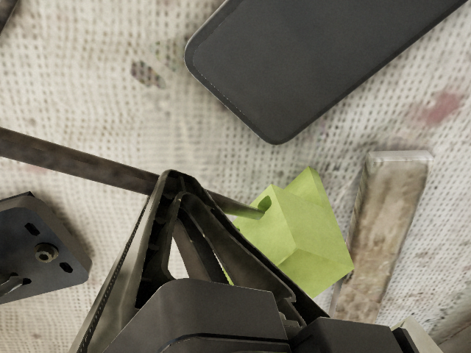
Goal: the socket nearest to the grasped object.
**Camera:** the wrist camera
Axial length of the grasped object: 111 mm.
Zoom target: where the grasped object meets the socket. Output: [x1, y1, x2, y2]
[210, 160, 310, 260]
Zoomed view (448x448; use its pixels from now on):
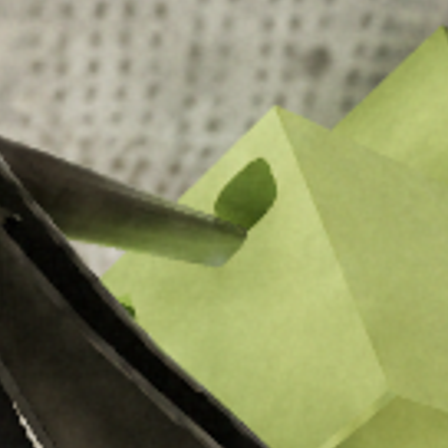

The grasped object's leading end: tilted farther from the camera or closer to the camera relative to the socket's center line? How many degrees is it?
0 degrees

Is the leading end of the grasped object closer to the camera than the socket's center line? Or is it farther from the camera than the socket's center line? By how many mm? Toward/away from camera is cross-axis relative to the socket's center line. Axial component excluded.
Closer, 3.7 mm

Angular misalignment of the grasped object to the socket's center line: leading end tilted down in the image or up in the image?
Up

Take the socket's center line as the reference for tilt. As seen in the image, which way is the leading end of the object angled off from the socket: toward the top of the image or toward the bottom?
top
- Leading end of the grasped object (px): (231, 247)
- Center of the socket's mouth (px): (245, 199)
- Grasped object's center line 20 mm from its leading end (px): (67, 201)
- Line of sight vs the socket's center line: 50 degrees
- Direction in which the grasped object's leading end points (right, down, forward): [0.79, 0.27, 0.55]
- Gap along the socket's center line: 2.5 mm
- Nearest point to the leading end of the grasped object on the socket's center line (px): (227, 192)
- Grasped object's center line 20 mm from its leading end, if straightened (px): (74, 186)
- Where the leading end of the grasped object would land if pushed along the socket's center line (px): (249, 254)
